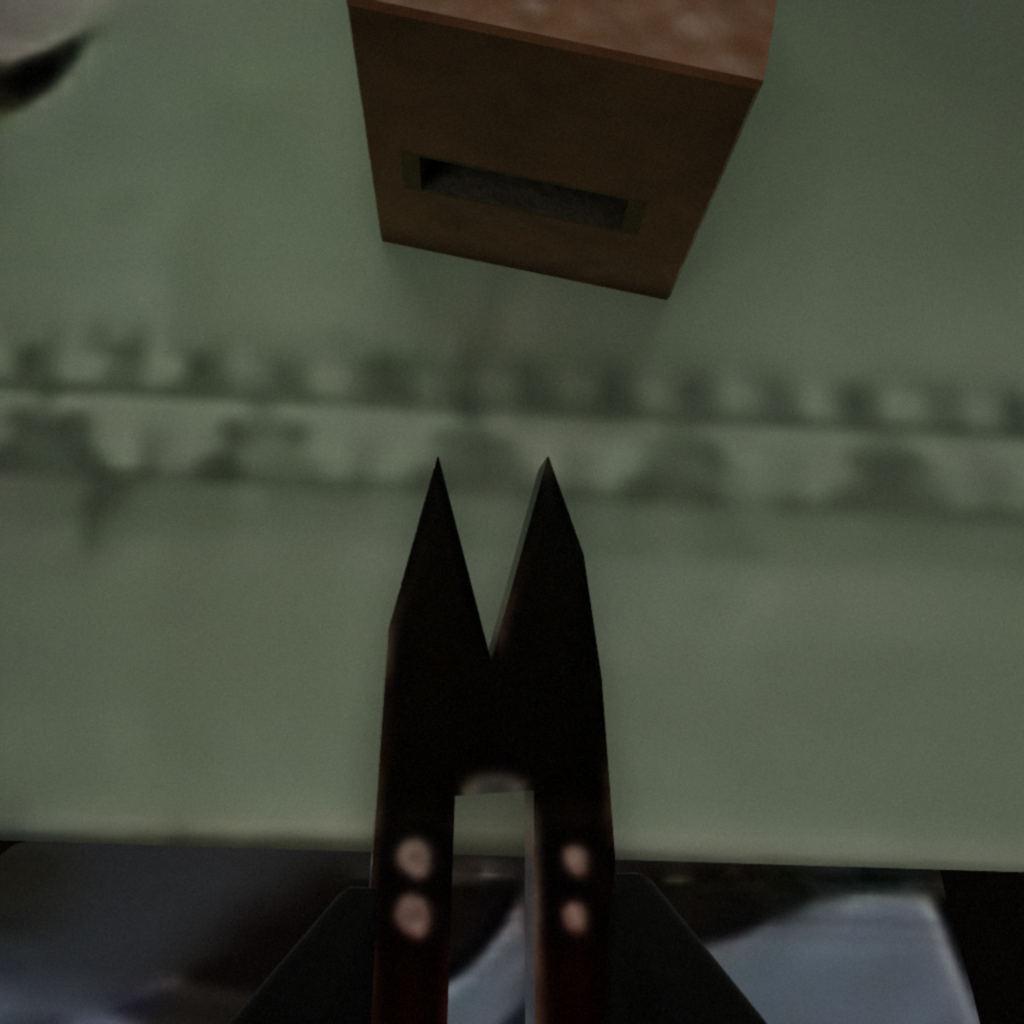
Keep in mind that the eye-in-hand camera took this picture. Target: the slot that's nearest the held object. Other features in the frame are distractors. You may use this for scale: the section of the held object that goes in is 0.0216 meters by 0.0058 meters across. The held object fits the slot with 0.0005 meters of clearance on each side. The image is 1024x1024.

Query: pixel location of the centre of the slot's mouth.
x=522, y=194
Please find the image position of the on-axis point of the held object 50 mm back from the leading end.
x=486, y=979
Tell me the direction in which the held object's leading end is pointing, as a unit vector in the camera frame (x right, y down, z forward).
[0.00, -0.98, 0.20]
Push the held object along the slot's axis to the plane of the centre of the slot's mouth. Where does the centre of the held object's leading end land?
x=547, y=199
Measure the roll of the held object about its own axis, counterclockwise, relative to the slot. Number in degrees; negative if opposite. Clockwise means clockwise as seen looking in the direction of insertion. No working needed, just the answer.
-6
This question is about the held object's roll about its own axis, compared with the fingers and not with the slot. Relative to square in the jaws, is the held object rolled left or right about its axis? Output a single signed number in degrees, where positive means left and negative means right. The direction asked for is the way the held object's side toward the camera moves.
-8
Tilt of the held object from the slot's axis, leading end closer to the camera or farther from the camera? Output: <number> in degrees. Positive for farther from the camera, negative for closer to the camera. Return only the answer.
-1
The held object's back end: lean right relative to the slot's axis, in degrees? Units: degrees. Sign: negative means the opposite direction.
11
